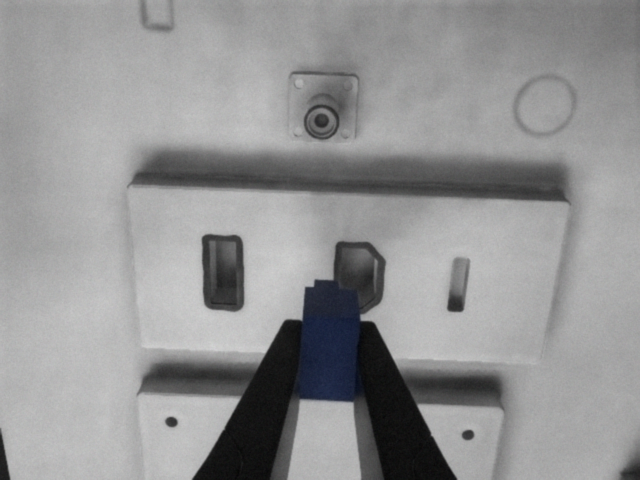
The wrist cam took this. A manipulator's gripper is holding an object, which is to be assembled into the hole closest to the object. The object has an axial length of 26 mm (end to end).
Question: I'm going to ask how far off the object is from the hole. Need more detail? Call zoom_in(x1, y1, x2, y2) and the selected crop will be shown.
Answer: zoom_in(220, 220, 410, 410)
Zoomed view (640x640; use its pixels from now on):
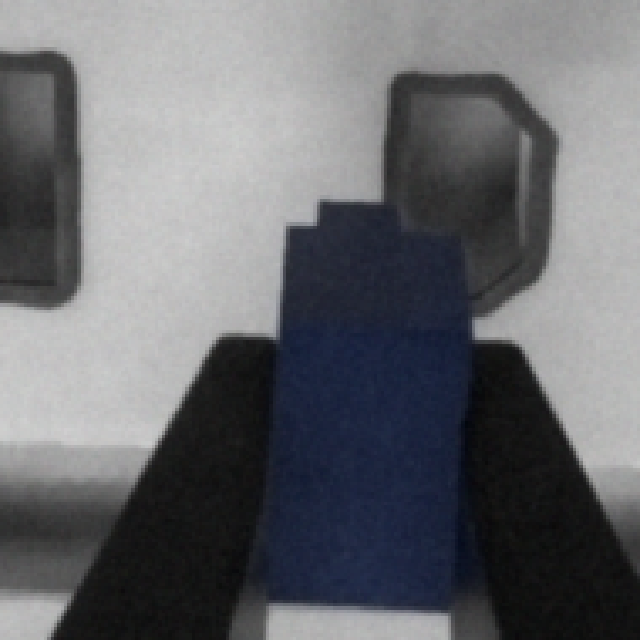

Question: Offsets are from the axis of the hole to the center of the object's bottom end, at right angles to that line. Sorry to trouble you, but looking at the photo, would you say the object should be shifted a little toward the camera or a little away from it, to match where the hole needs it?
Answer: toward

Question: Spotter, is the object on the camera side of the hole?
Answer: No

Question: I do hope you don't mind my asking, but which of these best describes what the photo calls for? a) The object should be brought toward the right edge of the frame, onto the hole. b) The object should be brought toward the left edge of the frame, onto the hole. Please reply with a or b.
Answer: a

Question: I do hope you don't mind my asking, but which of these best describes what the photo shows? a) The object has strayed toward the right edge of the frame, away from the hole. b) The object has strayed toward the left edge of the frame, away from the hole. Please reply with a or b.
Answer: b

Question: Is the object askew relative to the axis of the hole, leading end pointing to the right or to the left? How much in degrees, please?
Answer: 1 degree left

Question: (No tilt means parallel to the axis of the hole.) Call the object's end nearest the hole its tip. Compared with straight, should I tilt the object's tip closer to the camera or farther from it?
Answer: Closer to the camera.

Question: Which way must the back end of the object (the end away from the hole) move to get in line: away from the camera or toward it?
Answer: Away from the camera
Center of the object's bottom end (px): (366, 301)
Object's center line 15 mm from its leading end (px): (366, 390)
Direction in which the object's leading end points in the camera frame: [0.01, -0.32, 0.95]
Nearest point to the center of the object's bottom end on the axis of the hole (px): (472, 277)
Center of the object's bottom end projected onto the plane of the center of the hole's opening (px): (367, 223)
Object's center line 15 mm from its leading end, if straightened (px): (364, 405)
